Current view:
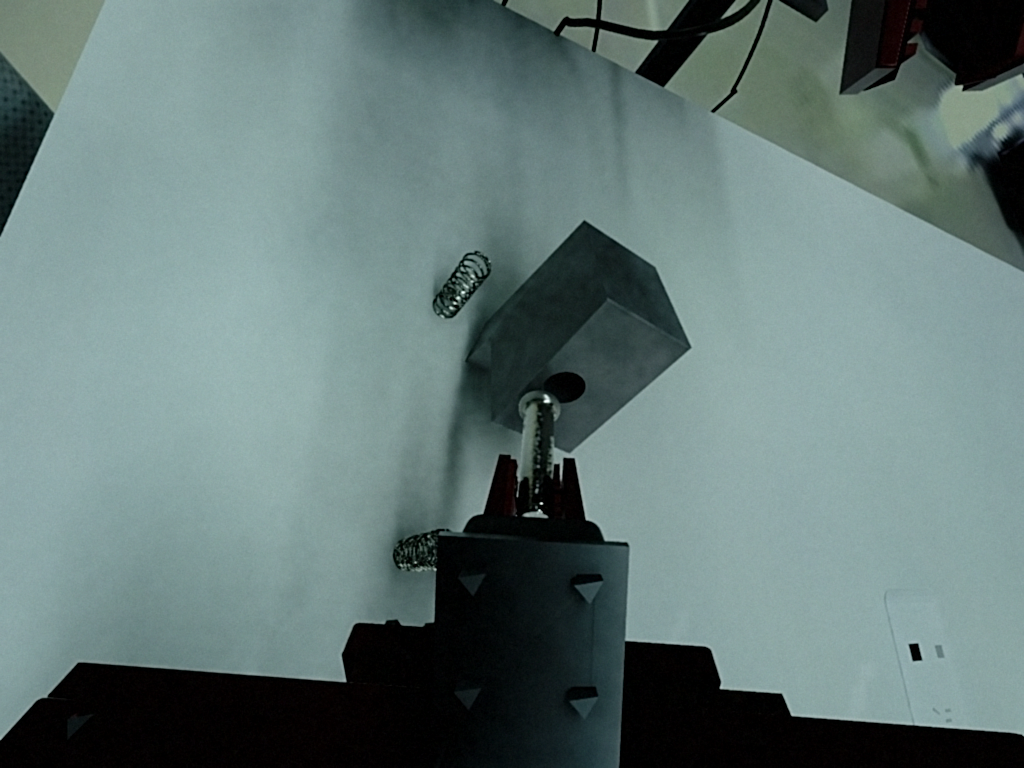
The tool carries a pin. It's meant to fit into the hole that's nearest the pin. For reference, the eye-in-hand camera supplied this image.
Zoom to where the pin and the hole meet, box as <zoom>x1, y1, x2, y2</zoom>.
<zoom>430, 350, 640, 560</zoom>
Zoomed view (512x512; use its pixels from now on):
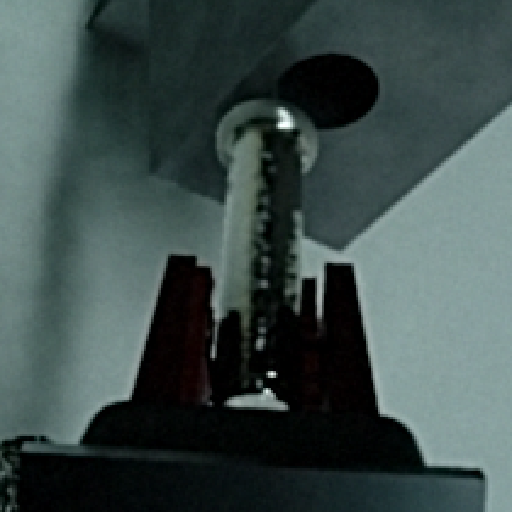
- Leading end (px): (267, 136)
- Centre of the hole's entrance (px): (326, 93)
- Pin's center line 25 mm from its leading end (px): (263, 238)
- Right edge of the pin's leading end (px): (317, 132)
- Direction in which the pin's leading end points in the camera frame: [0.07, -0.58, 0.81]
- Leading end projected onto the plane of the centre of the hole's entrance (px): (264, 105)

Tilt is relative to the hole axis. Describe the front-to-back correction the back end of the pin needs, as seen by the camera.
Leaning away from the camera

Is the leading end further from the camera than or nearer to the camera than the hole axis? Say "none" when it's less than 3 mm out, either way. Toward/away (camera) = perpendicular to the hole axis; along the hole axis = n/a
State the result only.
none

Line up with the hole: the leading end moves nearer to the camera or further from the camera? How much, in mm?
1 mm nearer

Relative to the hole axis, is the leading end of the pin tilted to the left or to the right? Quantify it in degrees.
5° right
